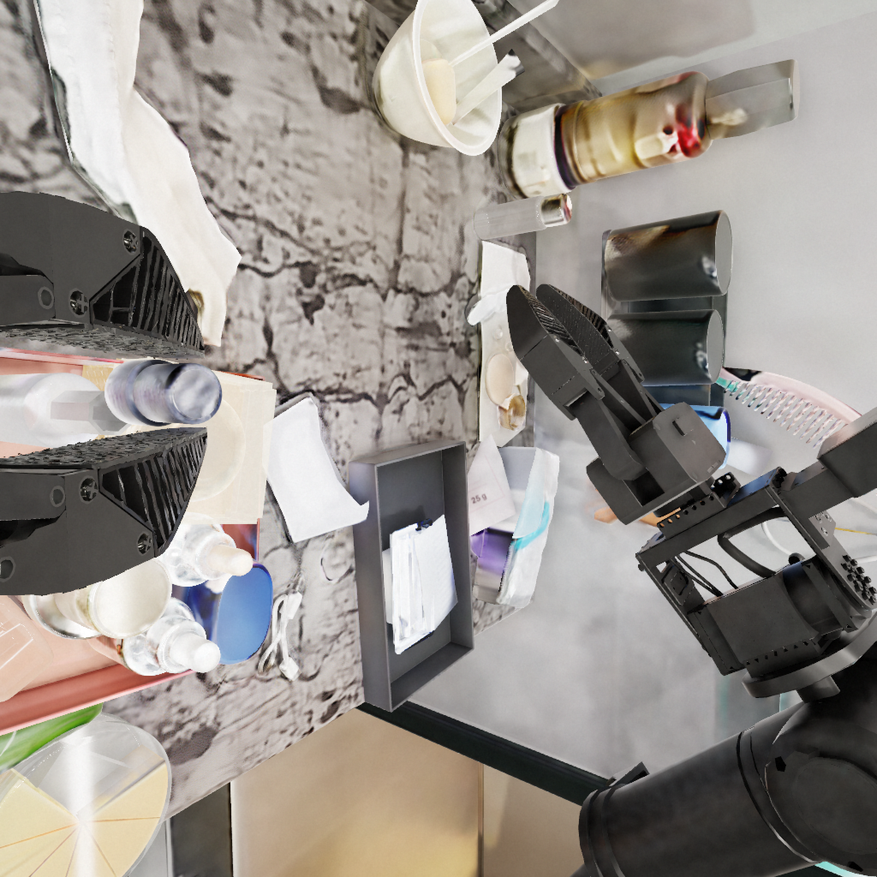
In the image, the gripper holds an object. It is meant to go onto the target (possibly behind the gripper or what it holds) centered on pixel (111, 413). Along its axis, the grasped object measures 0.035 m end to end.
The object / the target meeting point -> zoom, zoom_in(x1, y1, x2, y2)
zoom_in(60, 320, 260, 520)
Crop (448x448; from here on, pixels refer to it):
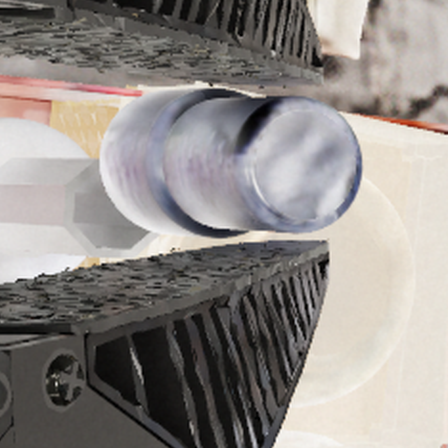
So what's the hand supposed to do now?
Shift the object 7 mm toward the bottom of the picture and 2 mm to the far side. Then guide it straight on.
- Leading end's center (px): (174,162)
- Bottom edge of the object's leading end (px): (174,235)
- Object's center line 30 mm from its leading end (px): (285,164)
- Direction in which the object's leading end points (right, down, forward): [-0.79, -0.05, 0.61]
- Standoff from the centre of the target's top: 22 mm
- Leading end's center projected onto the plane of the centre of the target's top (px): (103,162)
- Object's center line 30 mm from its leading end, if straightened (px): (290,163)
